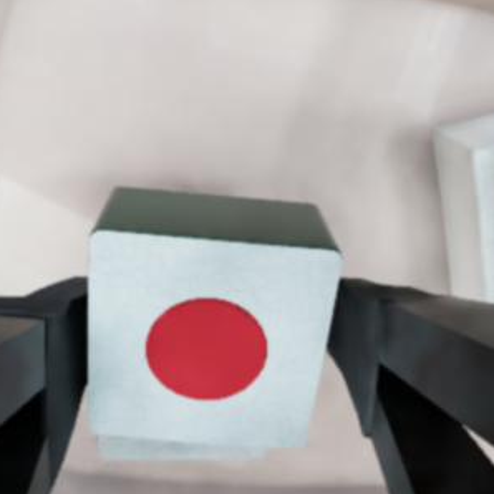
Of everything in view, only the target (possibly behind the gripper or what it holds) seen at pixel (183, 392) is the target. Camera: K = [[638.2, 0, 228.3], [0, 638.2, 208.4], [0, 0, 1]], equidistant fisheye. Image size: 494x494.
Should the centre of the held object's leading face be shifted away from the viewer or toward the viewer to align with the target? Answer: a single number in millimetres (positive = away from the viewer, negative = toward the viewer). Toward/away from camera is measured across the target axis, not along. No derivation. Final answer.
24
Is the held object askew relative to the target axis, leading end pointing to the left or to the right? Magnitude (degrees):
right, 3.1 deg
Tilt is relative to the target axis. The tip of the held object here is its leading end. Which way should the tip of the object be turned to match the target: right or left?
Left
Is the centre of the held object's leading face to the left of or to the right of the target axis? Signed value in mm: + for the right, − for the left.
6
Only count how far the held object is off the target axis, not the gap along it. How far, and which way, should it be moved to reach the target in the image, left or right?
6 mm left
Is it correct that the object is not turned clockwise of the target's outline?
No
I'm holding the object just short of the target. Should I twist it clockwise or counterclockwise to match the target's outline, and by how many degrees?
Counterclockwise, 3.6 degrees.
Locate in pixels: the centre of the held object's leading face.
x=206, y=289
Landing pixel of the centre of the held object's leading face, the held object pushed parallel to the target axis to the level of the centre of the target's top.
x=206, y=283
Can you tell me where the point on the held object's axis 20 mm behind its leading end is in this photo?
x=206, y=347
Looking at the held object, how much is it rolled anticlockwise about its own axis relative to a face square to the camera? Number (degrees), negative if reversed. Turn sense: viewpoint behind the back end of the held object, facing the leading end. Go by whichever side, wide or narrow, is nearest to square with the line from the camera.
-4.8
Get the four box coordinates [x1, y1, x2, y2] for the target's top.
[86, 310, 280, 460]
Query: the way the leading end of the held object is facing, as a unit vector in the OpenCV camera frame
[-0.03, -0.33, 0.94]
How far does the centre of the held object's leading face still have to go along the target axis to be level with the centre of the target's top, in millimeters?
3 mm
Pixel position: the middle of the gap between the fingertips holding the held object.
x=205, y=292
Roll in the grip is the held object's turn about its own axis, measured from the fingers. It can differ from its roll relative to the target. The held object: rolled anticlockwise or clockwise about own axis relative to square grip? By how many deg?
clockwise, 6.0 deg
